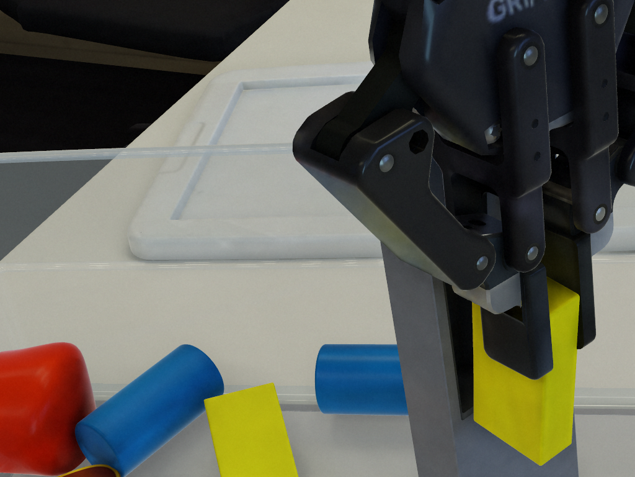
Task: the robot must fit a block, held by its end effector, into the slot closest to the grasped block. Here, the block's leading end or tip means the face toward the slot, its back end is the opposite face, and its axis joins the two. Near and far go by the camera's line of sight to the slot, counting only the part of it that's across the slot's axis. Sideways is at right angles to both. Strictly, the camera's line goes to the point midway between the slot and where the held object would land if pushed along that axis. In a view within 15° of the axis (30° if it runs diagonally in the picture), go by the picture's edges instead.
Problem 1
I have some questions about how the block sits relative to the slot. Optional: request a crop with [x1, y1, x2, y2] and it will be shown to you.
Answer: [255, 97, 635, 477]
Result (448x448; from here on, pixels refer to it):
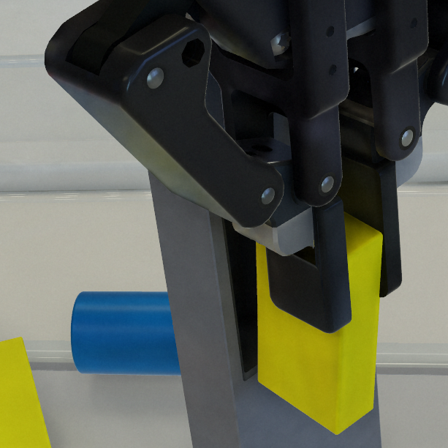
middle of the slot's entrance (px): (258, 265)
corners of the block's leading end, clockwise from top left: (253, 208), (295, 182), (294, 355), (256, 382)
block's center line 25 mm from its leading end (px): (347, 331)
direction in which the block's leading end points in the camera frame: [-0.64, -0.41, 0.65]
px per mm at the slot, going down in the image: 3.8
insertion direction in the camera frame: [-0.63, -0.34, 0.70]

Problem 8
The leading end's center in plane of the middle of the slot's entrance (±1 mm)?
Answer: no
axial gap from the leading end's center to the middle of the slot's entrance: 8.1 mm
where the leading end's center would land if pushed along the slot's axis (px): (253, 273)
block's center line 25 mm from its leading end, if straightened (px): (347, 325)

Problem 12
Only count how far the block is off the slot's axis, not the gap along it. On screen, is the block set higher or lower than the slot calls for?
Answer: lower

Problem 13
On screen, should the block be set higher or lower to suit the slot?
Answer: higher

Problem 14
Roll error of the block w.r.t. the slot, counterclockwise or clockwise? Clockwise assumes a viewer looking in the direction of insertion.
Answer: clockwise

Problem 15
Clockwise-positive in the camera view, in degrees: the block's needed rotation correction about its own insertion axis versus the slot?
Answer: -2°

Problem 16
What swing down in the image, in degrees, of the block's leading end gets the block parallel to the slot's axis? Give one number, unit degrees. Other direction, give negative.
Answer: 3

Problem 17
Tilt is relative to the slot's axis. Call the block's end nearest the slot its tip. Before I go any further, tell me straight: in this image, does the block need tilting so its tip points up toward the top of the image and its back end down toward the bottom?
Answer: No

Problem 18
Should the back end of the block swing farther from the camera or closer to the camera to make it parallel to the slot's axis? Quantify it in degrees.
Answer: closer, 4 degrees

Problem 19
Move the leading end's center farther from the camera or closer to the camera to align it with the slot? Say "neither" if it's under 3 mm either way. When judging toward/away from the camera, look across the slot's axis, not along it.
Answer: neither
